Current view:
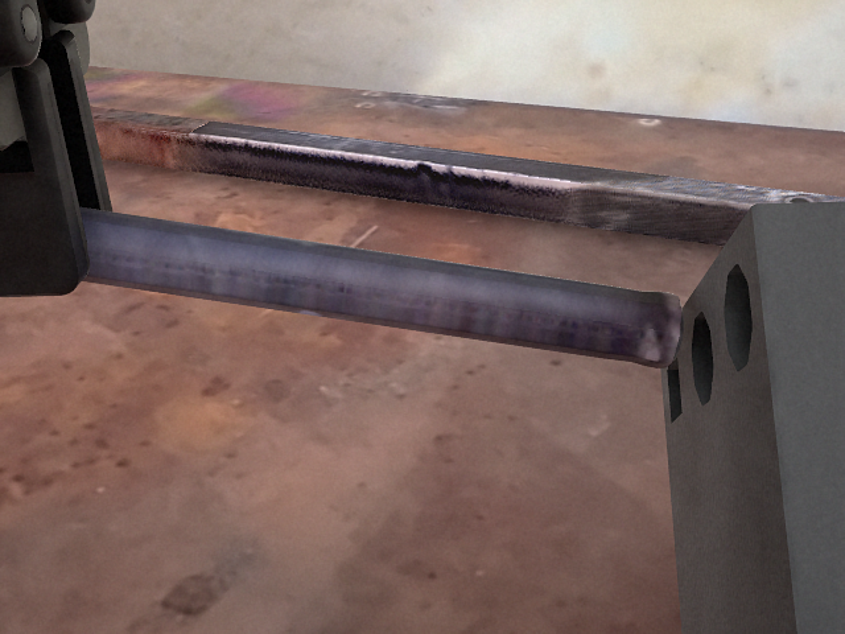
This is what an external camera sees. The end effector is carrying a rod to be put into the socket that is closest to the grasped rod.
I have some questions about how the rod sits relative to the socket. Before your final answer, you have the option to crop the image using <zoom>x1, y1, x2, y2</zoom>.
<zoom>420, 150, 820, 550</zoom>
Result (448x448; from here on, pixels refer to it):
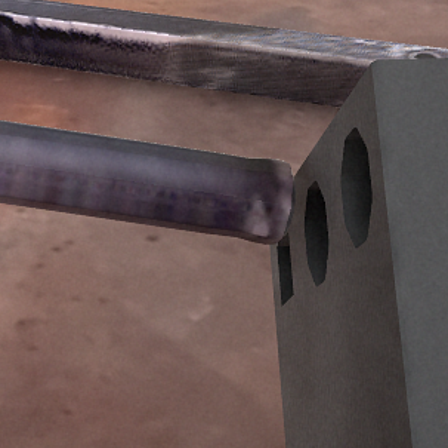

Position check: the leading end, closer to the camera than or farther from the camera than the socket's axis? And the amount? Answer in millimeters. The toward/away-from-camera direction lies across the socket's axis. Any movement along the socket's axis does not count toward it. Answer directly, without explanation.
closer, 4.1 mm

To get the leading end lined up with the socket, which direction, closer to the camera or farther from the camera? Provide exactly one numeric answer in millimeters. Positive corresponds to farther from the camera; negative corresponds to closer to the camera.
4.1

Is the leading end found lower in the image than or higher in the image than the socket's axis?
higher

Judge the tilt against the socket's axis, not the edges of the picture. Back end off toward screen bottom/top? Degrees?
Toward screen top, 10°

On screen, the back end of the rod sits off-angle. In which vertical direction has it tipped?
Up

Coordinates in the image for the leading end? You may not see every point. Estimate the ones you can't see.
(288, 204)

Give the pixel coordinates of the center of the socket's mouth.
(316, 233)

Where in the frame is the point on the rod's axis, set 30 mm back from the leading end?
(93, 175)

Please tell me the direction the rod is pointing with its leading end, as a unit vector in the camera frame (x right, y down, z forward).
[0.99, 0.15, 0.00]

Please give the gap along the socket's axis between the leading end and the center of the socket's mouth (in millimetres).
4.9 mm

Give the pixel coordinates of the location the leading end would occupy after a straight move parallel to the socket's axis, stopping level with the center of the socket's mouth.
(321, 203)

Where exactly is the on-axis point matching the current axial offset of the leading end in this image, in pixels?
(284, 234)
